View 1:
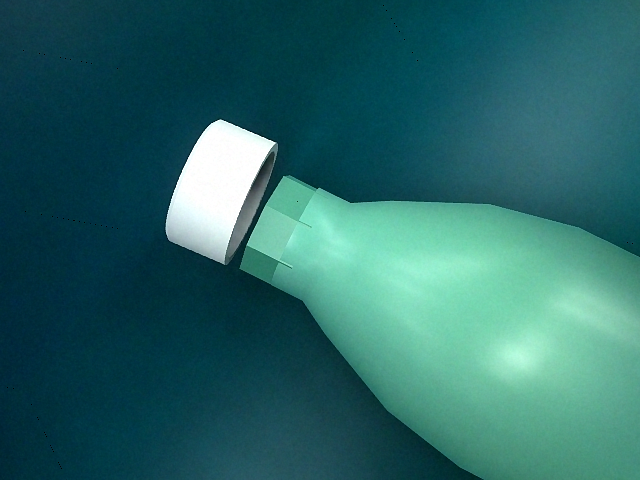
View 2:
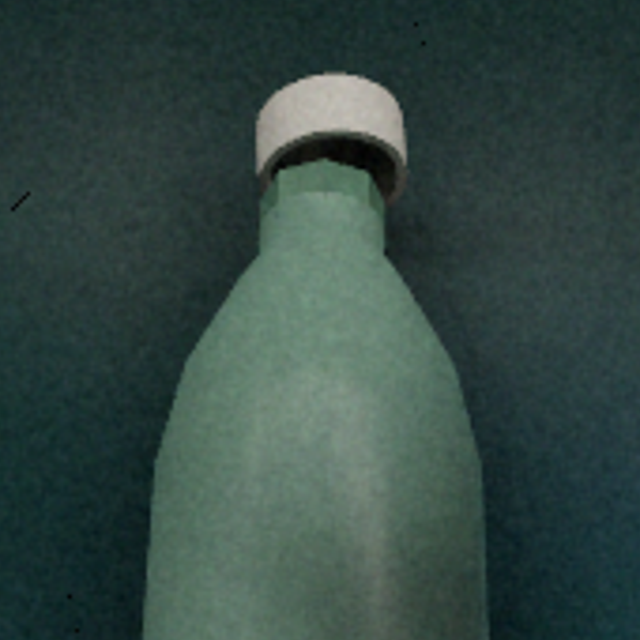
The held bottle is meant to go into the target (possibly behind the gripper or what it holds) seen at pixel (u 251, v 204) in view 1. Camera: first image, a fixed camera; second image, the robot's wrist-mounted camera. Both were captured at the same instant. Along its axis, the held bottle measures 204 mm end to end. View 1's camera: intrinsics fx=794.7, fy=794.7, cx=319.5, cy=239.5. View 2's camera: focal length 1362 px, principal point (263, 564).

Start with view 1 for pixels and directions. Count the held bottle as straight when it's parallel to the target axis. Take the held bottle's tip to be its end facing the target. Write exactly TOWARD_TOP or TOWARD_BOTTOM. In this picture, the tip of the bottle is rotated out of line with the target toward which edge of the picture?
TOWARD_TOP
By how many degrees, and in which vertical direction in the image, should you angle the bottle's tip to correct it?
3° down
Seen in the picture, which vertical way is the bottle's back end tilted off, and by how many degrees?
Down, 3°
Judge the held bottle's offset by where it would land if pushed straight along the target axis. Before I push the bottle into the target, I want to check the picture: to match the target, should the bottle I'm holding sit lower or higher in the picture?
higher
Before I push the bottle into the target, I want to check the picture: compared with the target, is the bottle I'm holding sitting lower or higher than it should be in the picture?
lower
